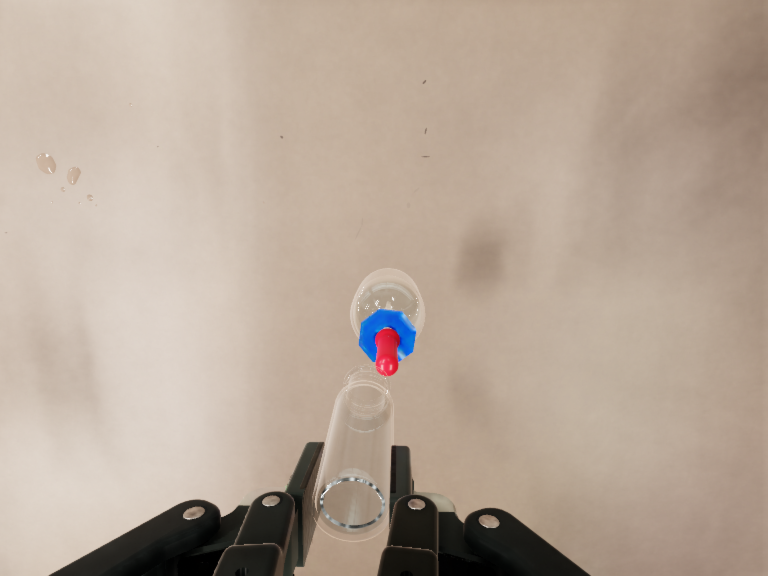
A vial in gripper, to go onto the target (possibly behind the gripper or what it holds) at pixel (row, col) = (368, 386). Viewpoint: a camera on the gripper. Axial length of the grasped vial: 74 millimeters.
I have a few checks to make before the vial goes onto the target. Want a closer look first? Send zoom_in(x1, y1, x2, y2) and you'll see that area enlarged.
zoom_in(320, 350, 420, 450)
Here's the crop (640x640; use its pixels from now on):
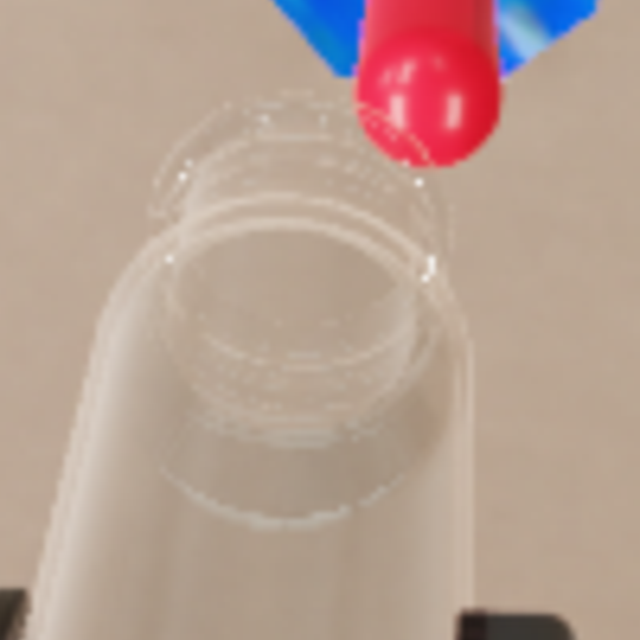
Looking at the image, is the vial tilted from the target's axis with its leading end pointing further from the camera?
No
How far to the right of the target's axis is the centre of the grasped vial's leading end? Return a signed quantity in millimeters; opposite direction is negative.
-9.5
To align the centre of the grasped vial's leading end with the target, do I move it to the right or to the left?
Right
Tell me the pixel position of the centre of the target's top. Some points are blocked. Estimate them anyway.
[428, 120]
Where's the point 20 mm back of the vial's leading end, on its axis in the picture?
[282, 377]
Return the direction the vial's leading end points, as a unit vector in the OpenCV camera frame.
[0.03, -0.32, 0.95]
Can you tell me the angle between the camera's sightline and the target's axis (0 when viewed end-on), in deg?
25
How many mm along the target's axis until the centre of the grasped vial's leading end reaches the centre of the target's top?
16.0 mm
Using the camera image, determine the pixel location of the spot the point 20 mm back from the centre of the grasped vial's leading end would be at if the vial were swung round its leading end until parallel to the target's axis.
[284, 353]
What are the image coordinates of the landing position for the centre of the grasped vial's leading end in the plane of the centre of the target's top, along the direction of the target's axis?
[313, 129]
